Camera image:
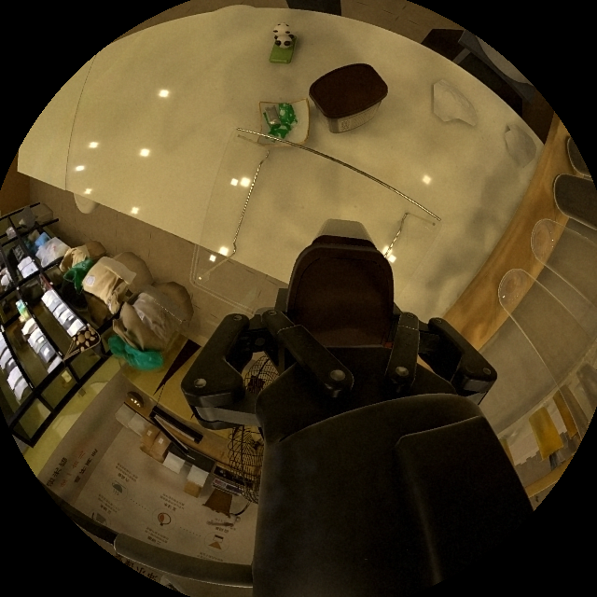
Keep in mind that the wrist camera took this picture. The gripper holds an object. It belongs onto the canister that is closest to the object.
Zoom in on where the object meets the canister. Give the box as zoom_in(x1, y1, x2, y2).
zoom_in(240, 190, 500, 450)
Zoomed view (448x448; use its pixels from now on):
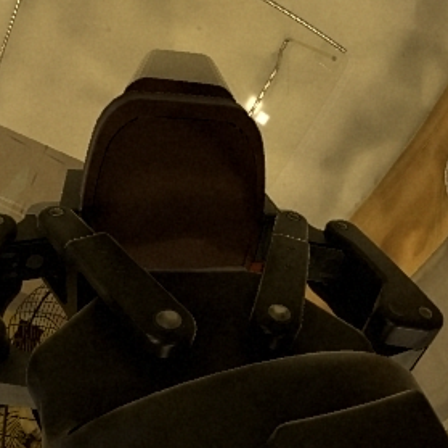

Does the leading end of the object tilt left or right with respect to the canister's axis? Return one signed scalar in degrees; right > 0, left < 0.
-11

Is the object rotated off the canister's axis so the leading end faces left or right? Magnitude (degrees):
Left, 11 degrees

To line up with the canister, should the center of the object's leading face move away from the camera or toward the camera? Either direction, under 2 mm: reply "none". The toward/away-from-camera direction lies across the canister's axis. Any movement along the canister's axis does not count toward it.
none

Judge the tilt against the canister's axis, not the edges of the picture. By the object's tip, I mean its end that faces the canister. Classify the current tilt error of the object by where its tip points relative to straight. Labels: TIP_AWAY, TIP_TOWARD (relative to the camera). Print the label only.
TIP_AWAY
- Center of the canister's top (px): [171, 173]
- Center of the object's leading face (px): [169, 221]
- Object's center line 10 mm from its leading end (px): [173, 232]
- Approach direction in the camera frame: [0.19, -0.47, 0.86]
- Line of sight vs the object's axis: 26 degrees
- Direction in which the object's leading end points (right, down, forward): [0.00, -0.32, 0.95]
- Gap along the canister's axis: 43 mm
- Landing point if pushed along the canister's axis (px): [172, 172]
